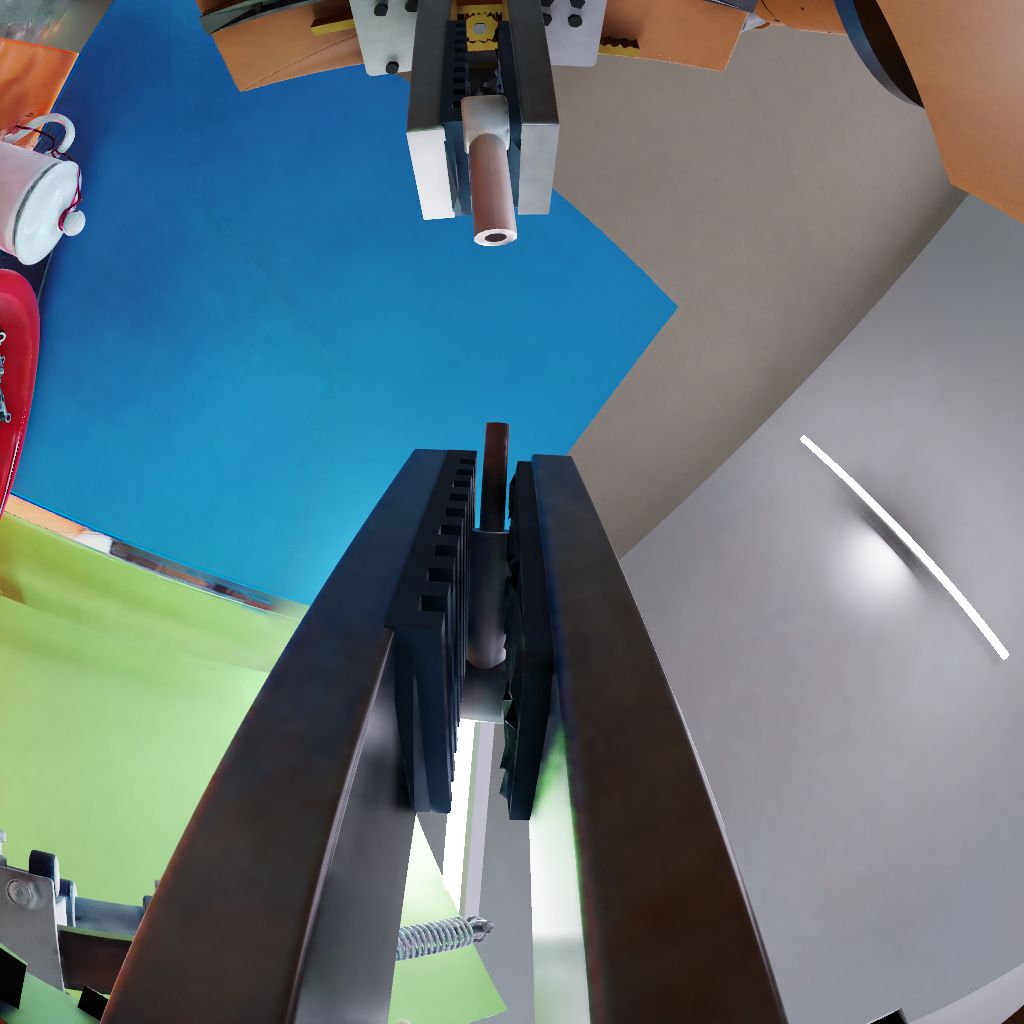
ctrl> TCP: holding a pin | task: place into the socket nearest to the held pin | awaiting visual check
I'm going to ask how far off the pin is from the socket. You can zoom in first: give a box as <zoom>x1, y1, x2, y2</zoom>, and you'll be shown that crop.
<zoom>240, 100, 780, 640</zoom>
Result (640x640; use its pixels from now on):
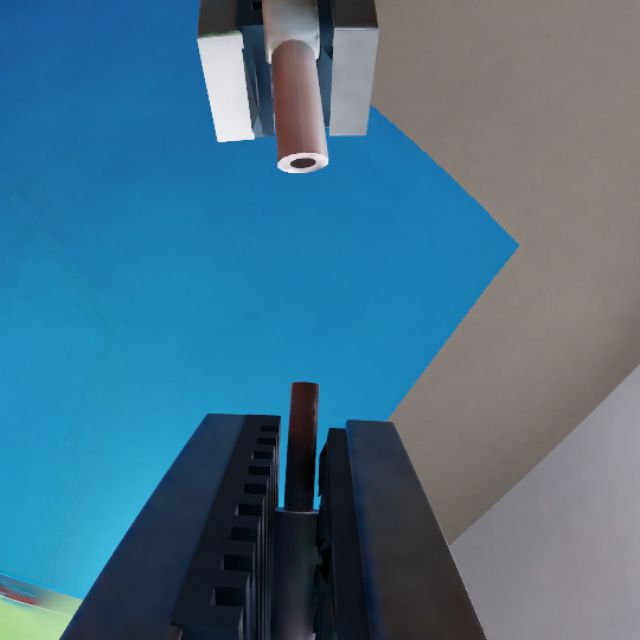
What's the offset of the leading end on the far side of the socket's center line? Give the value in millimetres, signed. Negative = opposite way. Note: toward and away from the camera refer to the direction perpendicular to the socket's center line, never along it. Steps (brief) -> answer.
Leading end at [305, 381], socket at [303, 162]
Gap along the axis ≈ 28.6 mm
Pushed straight in, it lands at [296, 155]
Its miss has a component of 7.5 px to the near side
Scale that way ≈ 3.5 px/mm
Offset = 7.5 / 3.5 = 2.1 mm
Answer: -2.1
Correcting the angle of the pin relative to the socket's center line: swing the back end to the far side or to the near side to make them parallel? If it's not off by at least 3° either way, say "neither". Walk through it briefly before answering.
Leading end at [305, 381]
30 mm back along its center line: [292, 636]
If it were straight, that would be at [317, 635]
The difference has a component of 1.1 px to the near side
At about 2.72 px/mm, that's 1.1 / 2.72 = 0.4 mm
Its back end leans asin(0.4 / 30) = 1° that way, so its leading end points to the far side
Answer: neither
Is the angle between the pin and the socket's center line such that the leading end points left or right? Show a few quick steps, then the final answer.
Leading end at [305, 381]
30 mm back along its center line: [292, 636]
If it were straight, that would be at [317, 635]
The difference has a component of 25.3 px left
At about 8.38 px/mm, that's 25.3 / 8.38 = 3.0 mm
Its back end leans asin(3.0 / 30) = 6° that way, so its leading end points right
Answer: right
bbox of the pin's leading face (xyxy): [291, 379, 319, 382]
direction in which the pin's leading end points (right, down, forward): [0.06, -1.00, -0.07]
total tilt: 6°
